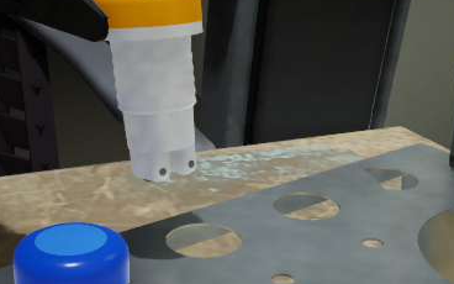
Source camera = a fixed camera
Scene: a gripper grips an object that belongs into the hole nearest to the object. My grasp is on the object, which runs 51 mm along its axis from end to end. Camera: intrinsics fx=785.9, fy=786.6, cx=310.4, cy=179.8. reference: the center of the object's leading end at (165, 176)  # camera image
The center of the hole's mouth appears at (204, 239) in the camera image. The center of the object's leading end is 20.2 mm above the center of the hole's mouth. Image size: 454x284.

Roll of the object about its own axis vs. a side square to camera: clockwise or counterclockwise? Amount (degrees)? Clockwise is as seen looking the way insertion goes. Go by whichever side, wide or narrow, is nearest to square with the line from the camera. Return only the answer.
counterclockwise, 34°
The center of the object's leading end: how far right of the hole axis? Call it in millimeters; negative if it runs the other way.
-11
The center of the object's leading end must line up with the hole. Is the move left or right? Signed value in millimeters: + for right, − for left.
11
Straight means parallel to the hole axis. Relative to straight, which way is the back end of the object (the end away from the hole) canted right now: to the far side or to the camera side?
Far side
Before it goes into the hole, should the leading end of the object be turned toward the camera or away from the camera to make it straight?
away
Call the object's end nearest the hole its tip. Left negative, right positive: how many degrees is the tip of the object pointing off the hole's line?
6°
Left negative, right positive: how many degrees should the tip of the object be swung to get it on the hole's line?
-6°
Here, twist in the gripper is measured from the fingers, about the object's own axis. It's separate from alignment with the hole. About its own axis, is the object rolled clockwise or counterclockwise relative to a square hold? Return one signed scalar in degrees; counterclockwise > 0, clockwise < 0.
-3
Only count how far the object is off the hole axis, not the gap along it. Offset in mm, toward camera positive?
2 mm
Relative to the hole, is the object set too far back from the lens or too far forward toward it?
Too far forward toward the lens, 2 mm.
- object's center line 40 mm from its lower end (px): (149, 25)
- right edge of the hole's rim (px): (242, 239)
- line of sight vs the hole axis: 63°
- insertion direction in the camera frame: [-0.07, 0.92, 0.38]
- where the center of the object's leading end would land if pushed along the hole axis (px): (164, 243)
